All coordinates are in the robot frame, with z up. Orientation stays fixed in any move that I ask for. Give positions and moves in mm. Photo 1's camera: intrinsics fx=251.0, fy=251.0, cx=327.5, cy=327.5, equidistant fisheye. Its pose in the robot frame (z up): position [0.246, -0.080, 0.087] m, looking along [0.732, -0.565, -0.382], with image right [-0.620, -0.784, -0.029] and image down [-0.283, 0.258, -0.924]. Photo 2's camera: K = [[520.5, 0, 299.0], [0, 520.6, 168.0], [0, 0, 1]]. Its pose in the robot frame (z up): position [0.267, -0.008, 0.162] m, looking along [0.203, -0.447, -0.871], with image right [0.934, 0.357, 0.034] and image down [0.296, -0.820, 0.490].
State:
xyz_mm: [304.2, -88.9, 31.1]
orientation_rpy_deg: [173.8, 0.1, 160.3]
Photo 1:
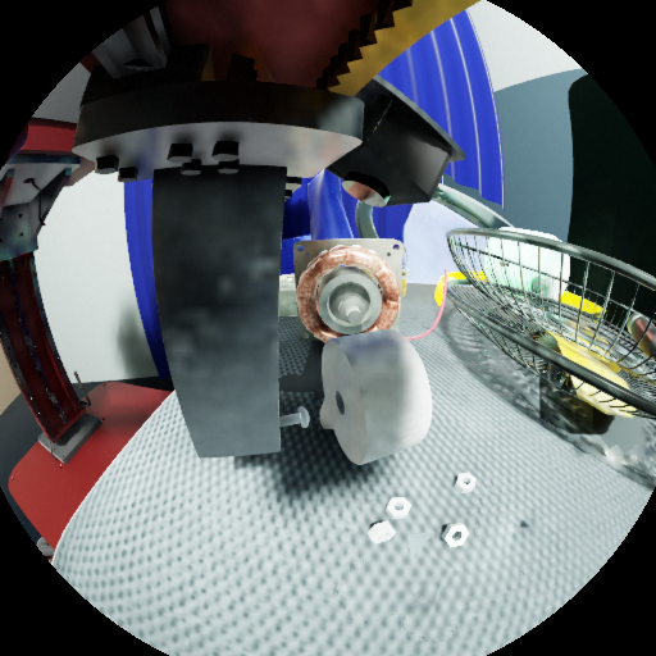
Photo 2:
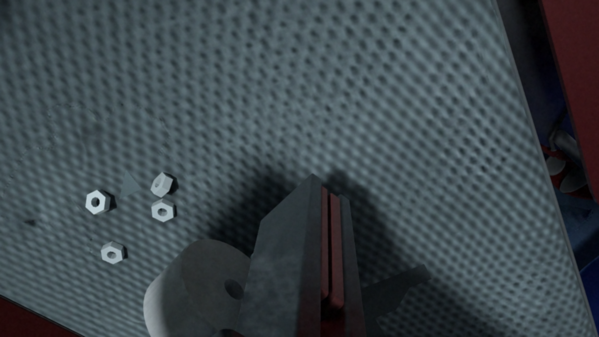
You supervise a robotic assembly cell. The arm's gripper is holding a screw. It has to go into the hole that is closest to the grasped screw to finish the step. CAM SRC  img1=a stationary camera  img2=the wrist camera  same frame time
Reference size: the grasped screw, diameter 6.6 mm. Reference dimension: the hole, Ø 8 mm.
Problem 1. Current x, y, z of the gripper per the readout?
[304.2, -88.9, 31.1]
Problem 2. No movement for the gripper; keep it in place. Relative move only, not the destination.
[0.0, 0.0, 0.0]
